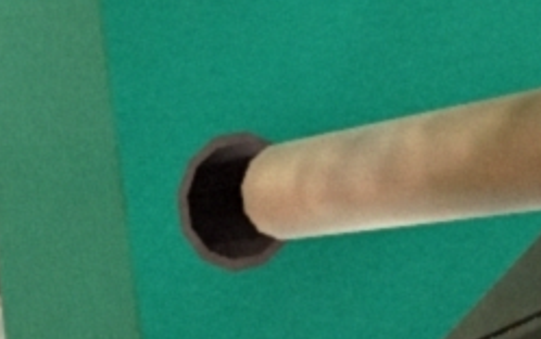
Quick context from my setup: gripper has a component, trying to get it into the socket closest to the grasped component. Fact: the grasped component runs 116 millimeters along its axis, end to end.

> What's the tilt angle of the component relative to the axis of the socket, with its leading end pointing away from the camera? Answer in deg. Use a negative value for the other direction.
+6

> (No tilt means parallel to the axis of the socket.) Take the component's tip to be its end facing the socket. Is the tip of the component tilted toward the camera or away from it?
away

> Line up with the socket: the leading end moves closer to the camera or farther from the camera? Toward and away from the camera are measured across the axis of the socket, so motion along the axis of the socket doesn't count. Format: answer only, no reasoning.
farther

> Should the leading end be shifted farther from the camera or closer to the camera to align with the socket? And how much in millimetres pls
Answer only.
8 mm farther

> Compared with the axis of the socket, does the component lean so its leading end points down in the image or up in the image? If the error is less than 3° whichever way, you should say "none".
none
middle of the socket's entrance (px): (240,200)
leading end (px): (281,191)
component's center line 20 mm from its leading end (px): (369,176)
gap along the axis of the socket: 23 mm
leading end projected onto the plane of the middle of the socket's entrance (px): (178,209)
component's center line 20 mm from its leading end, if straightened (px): (387,172)
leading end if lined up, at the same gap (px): (345,181)
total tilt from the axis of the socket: 6°
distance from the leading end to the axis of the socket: 8 mm
